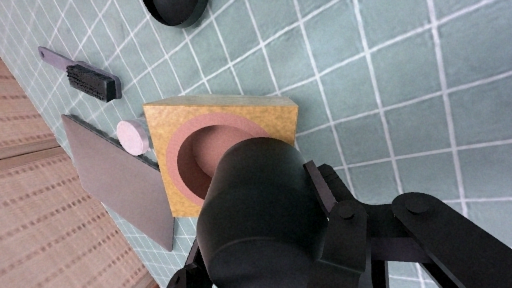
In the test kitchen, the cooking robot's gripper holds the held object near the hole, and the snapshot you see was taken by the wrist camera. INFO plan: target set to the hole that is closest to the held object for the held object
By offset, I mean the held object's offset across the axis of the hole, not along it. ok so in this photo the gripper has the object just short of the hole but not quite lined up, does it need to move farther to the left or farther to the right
farther to the left
